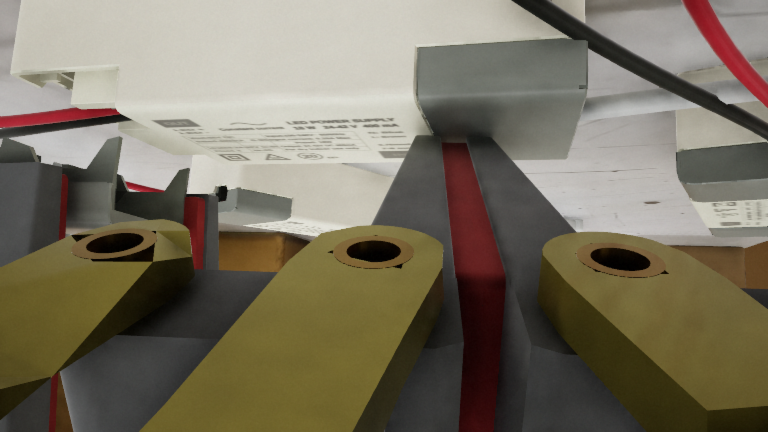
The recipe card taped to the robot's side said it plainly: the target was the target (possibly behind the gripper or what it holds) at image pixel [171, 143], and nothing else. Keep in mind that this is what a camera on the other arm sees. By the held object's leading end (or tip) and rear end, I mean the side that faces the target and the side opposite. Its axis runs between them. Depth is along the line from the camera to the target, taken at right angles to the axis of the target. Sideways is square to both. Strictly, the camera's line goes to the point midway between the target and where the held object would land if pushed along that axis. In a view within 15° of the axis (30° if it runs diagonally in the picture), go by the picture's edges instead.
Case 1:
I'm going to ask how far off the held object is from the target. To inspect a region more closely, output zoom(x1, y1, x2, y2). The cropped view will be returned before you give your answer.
zoom(0, 40, 330, 370)
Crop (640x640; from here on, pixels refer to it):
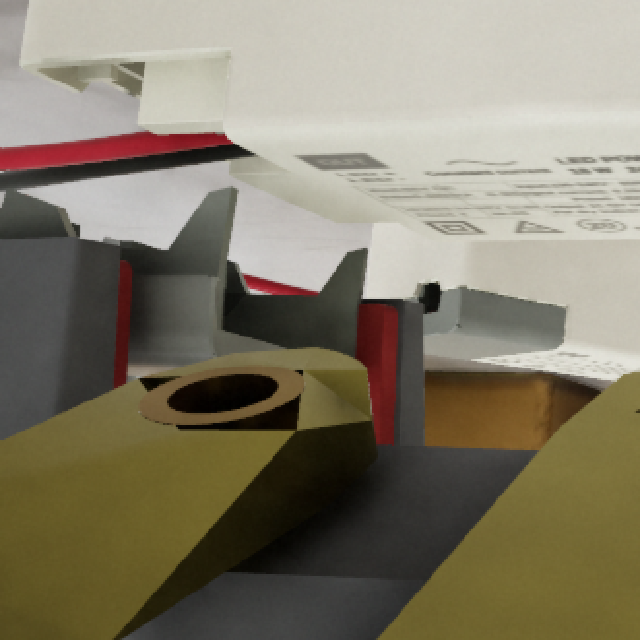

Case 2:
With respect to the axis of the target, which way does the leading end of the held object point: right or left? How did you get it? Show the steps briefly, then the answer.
Leading end at (213, 220)
10 mm back along its center line: (207, 309)
If it were straight, that would be at (202, 308)
The difference has a component of 4.4 px right
At about 10.12 px/mm, that's 4.4 / 10.12 = 0.4 mm
Its rear end leans asin(0.4 / 10) = 2° that way, so its leading end points left
Answer: Left

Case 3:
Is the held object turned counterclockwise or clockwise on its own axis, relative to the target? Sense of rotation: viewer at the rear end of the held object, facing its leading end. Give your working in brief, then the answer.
Across its leading end, its midline runs from (116, 217) to (310, 222)
Matched to the target, that would run from (131, 221) to (299, 218)
So it's rolled about 12° clockwise
Answer: Clockwise

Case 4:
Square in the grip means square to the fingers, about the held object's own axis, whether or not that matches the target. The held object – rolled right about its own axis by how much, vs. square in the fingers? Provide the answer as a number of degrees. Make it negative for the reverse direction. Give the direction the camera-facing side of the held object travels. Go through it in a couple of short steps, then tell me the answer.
Across its leading end, its midline runs from (116, 217) to (310, 222)
Square in the fingers, that would run from (132, 222) to (297, 218)
So it's rolled about 13° right
Answer: 13

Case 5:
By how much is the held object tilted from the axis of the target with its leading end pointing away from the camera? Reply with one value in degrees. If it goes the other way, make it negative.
-3

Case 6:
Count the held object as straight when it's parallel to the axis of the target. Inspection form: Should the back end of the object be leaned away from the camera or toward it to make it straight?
The back end should be leaned 3° toward the camera.
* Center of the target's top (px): (332, 200)
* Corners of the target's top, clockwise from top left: (223, 175), (329, 172), (428, 222), (335, 224)
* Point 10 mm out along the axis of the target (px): (323, 286)
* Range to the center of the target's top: 13.4 cm
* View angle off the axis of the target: 76°
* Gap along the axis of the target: 3.6 mm
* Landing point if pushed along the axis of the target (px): (217, 188)
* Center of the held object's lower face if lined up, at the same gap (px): (329, 231)
